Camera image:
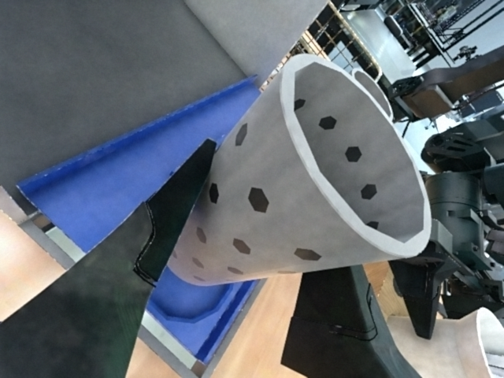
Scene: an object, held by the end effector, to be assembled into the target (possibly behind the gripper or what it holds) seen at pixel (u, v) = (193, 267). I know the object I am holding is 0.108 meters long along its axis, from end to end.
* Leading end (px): (207, 235)
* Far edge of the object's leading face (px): (243, 221)
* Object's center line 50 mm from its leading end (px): (249, 211)
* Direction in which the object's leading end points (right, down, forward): [-0.54, 0.38, 0.75]
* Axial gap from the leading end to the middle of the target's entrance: 30 mm
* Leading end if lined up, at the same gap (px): (210, 263)
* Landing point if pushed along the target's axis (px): (192, 244)
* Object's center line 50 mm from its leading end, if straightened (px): (249, 212)

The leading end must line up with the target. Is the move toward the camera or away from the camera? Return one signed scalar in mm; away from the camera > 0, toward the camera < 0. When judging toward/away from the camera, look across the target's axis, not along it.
-5

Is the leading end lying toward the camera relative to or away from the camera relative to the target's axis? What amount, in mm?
Away, 5 mm

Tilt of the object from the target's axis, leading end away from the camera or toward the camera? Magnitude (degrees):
Toward, 0.8 degrees

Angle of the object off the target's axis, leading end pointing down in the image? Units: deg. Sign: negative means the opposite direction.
0.6
